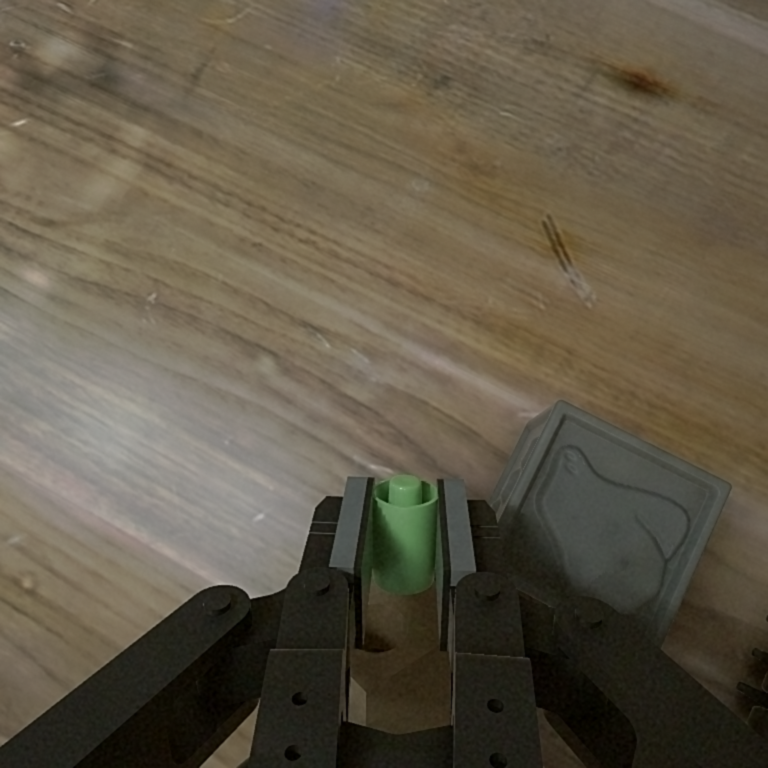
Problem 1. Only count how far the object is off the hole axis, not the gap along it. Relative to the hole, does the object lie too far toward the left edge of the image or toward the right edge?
It lies too far toward the right edge.
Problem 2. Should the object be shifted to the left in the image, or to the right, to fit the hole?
It should be shifted to the left.
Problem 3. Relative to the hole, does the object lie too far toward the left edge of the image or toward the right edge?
It lies too far toward the right edge.
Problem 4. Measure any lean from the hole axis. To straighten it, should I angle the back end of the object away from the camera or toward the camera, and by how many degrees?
Toward the camera, 7 degrees
